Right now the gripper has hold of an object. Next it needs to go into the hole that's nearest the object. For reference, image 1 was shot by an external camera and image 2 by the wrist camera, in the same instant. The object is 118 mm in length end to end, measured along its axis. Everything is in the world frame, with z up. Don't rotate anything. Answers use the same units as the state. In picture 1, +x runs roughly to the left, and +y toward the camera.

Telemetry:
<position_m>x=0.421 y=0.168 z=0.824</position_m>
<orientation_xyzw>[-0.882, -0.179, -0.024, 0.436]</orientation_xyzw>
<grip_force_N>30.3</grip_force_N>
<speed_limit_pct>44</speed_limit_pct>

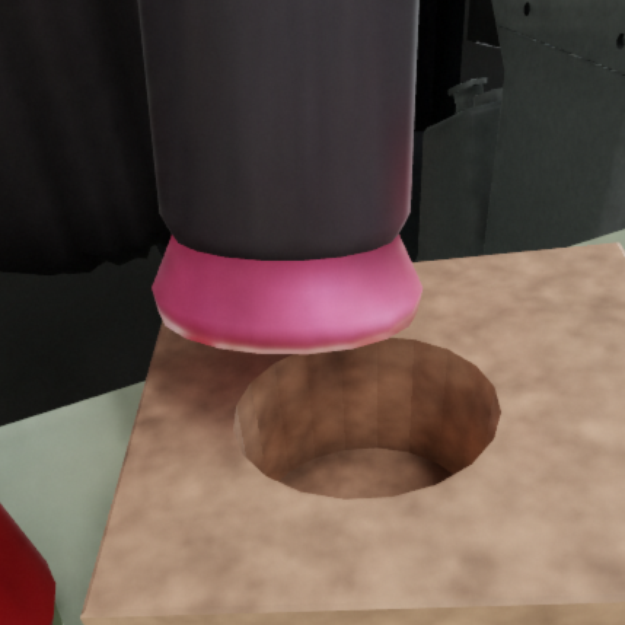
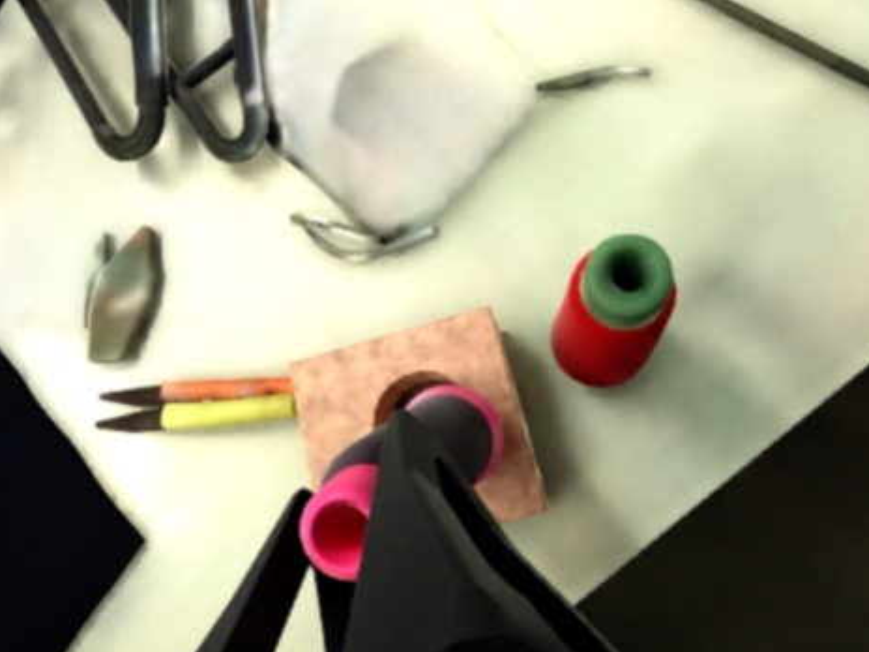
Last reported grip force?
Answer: 30.3 N

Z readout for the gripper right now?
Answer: 0.824 m

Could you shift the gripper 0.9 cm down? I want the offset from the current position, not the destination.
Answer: x=0.000 y=0.000 z=-0.009
